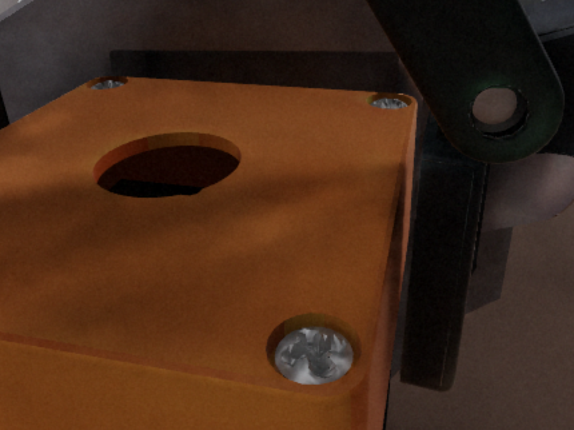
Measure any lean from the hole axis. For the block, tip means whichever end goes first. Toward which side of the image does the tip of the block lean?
Right
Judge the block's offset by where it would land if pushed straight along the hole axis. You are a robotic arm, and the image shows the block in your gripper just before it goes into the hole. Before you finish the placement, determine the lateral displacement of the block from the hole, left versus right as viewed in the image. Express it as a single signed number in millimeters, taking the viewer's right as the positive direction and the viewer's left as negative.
-3.0 mm
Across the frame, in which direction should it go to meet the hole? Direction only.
right
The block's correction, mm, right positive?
3.0 mm
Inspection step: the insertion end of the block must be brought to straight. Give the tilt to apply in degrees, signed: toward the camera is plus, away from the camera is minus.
-6°
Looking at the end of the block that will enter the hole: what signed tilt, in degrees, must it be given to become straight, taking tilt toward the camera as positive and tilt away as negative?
-6°
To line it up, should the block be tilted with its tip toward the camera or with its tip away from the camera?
Tilt it 6° with its tip away from the camera.
